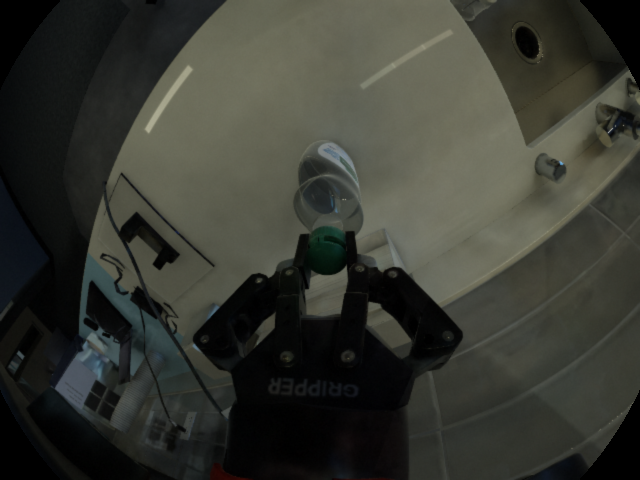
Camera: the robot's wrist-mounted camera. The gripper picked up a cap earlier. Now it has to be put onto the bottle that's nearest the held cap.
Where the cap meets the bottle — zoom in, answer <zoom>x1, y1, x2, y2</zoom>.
<zoom>280, 190, 380, 290</zoom>
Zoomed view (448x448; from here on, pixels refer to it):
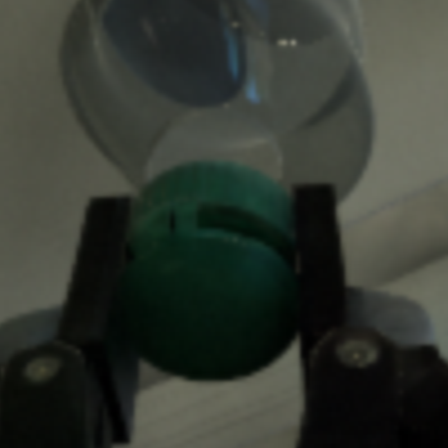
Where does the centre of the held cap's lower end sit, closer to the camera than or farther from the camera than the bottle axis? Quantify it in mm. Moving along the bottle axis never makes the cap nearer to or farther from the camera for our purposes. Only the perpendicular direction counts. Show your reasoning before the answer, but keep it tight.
Leading end at (213, 236), bottle at (215, 166)
Gap along the axis ≈ 13.7 mm
Pushed straight on, it lands at (216, 193)
Its miss has a component of 27.2 px farther from the camera
Scale that way ≈ 4.92 px/mm
Offset = 27.2 / 4.92 = 5.5 mm
So: 5.5 mm farther
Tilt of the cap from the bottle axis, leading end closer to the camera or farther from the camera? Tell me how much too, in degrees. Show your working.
If it were straight, the cap would be seen about 34° from end-on
It's seen about 34° from end-on
Its back end leans 34 - 34 = 0°
So: 0 deg
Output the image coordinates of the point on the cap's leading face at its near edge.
(218, 159)
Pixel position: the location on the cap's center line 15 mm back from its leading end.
(210, 291)
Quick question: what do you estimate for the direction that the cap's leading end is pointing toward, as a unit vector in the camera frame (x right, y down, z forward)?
[0.06, -0.55, 0.83]
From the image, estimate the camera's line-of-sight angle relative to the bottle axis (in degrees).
30
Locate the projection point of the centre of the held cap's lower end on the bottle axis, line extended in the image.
(212, 208)
